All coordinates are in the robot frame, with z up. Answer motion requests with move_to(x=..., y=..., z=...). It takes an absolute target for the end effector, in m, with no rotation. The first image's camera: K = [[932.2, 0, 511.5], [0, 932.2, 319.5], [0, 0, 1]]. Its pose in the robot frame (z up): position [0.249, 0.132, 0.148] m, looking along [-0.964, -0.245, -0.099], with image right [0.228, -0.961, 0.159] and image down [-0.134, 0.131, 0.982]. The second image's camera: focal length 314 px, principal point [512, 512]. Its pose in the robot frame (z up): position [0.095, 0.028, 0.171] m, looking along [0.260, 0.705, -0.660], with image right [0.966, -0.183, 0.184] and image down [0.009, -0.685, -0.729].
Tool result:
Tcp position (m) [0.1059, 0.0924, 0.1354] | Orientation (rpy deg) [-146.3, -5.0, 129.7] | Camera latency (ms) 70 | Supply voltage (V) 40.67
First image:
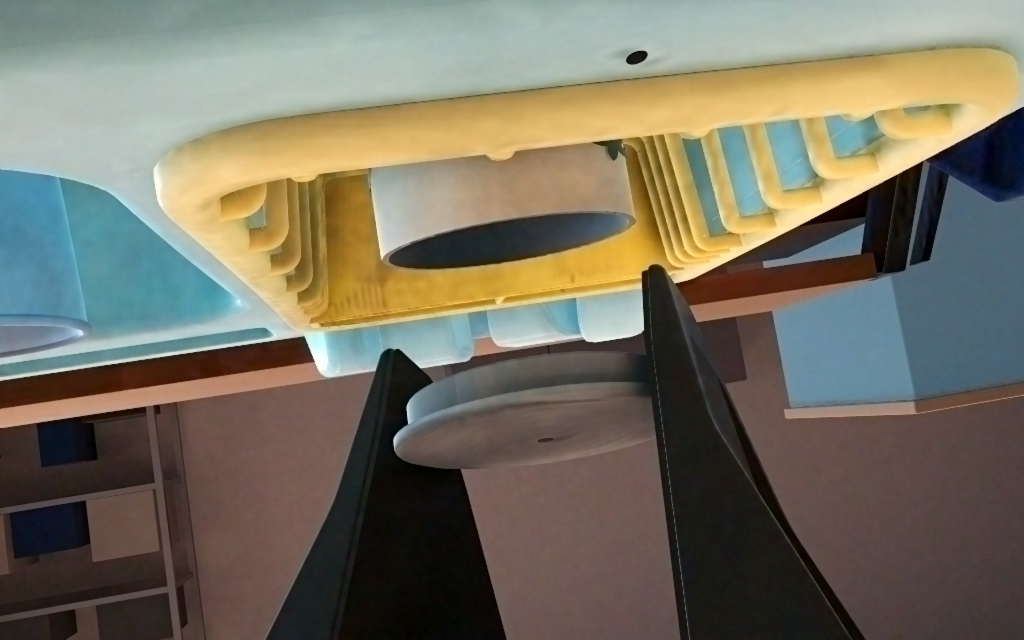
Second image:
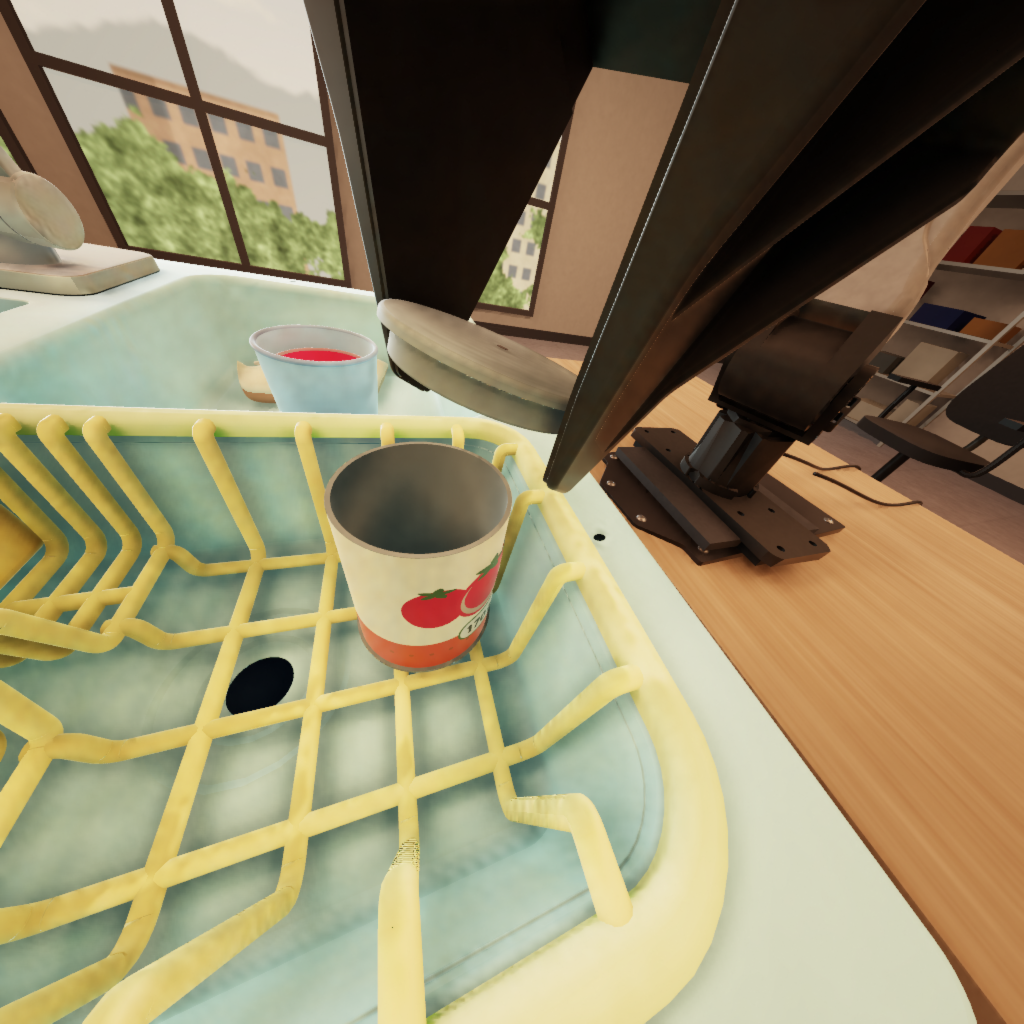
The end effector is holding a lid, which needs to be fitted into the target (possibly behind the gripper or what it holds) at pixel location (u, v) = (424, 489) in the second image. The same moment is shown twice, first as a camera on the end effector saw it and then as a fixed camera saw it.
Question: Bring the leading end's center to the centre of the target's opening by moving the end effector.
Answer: move_to(x=0.0926, y=0.0898, z=0.1086)

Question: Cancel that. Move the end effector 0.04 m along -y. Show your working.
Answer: Now at [0.1059, 0.0924, 0.1354]
Move by [0.0000, -0.0400, 0.0000]
x: 0.1059 + 0.0000 = 0.1059
y: 0.0924 - 0.0400 = 0.0524
z: 0.1354 + 0.0000 = 0.1354
So: move_to(x=0.1059, y=0.0524, z=0.1354)
